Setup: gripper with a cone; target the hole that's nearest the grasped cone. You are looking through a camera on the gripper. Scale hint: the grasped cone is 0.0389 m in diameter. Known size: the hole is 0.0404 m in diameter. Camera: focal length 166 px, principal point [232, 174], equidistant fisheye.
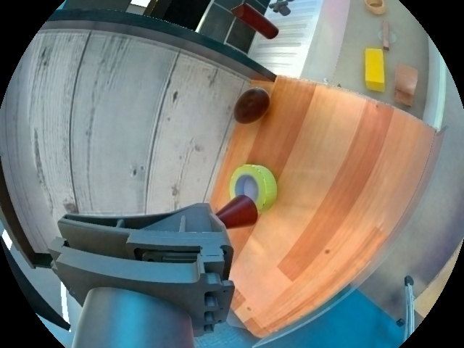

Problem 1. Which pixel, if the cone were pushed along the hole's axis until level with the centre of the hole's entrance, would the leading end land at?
[254, 209]
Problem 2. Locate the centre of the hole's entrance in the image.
[245, 190]
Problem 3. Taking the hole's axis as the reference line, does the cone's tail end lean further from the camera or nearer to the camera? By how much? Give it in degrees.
3° nearer
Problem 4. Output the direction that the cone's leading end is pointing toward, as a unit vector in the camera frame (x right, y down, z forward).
[0.69, -0.12, 0.71]
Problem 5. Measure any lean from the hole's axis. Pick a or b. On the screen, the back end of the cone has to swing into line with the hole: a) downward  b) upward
b
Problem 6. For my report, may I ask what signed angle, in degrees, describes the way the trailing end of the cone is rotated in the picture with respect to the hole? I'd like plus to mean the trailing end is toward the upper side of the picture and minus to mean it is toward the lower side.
-9°
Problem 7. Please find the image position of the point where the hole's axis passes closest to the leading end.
[235, 191]
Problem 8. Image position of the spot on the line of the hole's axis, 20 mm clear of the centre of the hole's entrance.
[233, 191]
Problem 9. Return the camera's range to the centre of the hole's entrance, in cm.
20.8 cm
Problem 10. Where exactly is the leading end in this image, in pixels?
[244, 211]
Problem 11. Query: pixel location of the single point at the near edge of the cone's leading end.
[257, 209]
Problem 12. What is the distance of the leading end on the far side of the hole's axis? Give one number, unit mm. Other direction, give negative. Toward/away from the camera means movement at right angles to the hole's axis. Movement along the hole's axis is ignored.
-10
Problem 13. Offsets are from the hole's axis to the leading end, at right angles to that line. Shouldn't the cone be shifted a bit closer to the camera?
No
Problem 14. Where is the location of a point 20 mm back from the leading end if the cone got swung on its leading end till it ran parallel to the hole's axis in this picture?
[230, 213]
